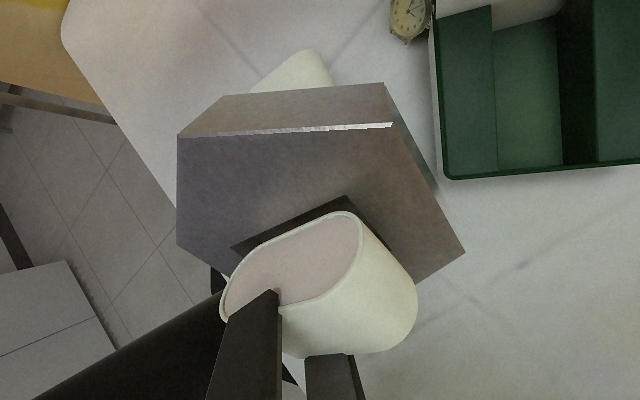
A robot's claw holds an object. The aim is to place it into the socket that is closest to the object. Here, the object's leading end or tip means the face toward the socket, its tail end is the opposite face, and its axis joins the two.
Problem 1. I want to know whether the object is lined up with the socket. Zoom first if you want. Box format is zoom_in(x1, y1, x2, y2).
zoom_in(210, 10, 600, 400)
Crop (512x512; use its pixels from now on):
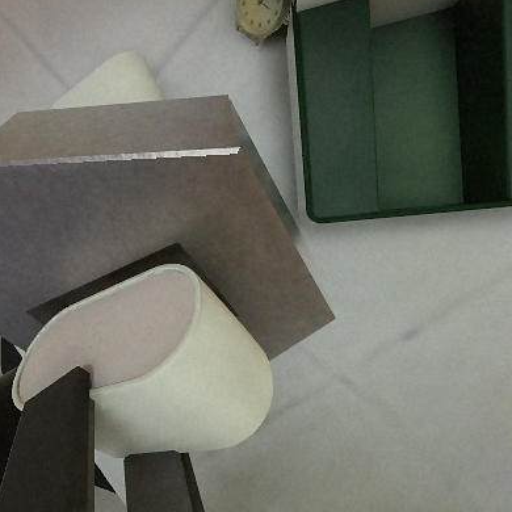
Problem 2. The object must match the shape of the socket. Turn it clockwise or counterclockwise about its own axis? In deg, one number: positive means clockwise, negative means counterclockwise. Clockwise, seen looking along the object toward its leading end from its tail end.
+2
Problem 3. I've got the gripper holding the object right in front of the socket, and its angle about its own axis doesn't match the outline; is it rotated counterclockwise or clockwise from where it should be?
It's rotated 2° counterclockwise from where it should be.
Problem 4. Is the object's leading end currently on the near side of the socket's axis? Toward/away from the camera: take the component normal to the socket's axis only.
Yes
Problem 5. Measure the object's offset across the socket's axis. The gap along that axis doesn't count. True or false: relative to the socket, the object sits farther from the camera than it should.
False
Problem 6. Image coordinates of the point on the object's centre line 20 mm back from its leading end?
[135, 369]
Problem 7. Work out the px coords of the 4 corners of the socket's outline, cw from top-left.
[24, 311], [178, 241], [240, 316], [92, 359]
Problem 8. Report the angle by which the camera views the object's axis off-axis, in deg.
55
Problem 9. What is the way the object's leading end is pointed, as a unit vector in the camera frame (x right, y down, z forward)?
[0.13, -0.66, 0.74]
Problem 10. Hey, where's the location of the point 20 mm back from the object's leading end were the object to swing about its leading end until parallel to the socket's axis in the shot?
[136, 369]
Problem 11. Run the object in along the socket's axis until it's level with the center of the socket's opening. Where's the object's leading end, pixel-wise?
[145, 311]
